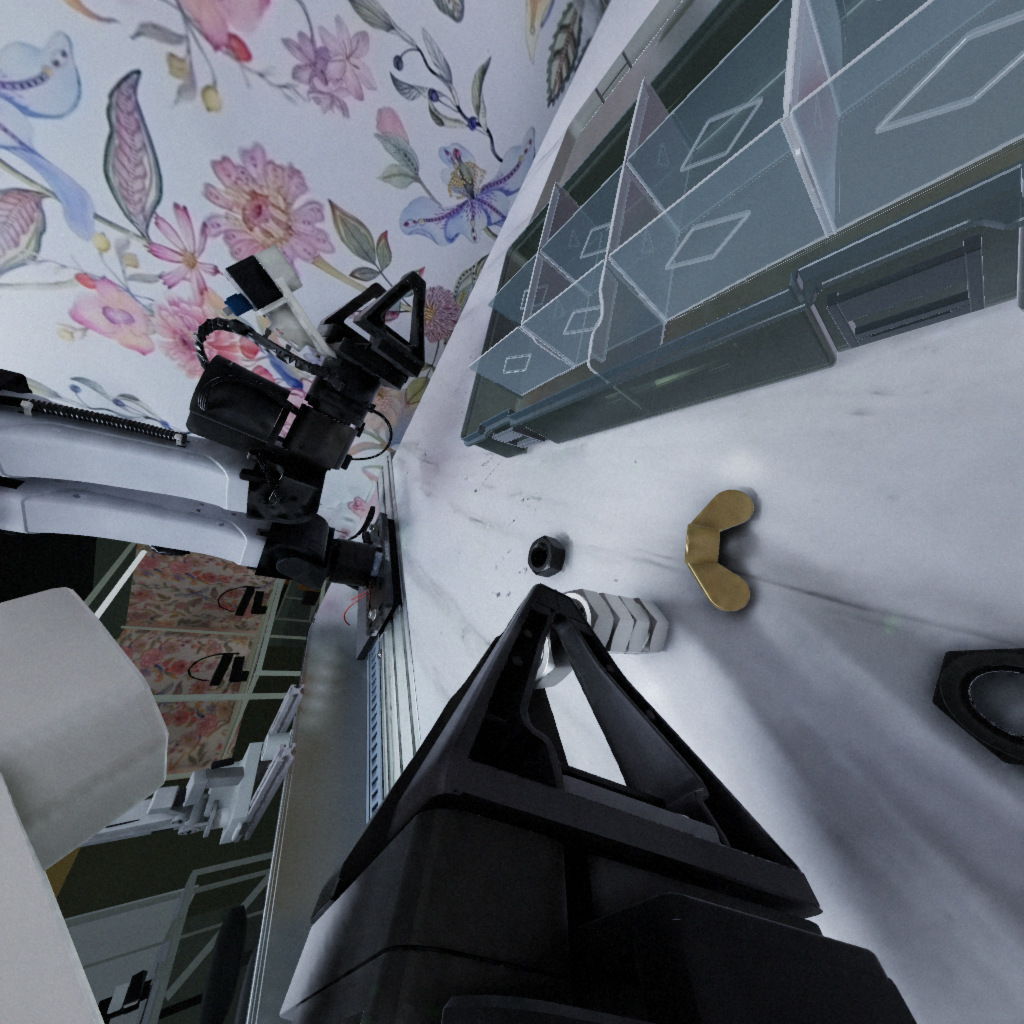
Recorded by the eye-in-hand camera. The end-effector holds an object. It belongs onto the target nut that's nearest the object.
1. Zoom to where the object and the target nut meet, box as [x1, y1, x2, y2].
[470, 550, 670, 750]
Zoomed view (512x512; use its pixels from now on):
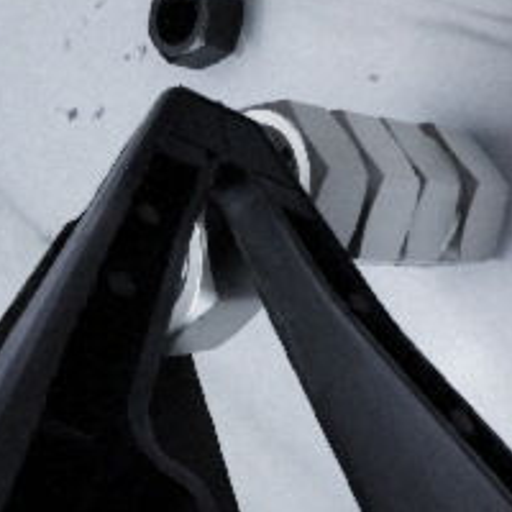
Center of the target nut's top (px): (254, 177)
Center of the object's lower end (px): (212, 242)
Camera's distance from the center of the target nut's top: 14.7 cm
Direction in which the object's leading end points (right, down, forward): [0.80, 0.18, 0.57]
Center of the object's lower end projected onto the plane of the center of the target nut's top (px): (283, 247)
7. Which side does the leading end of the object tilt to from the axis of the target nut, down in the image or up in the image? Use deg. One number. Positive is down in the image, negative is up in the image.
-5
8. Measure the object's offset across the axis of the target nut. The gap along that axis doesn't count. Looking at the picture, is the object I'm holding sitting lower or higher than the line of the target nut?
lower
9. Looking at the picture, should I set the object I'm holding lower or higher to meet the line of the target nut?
higher
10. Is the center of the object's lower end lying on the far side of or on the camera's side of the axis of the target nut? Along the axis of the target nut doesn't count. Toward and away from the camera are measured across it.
Camera's side
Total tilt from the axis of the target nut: 5 deg
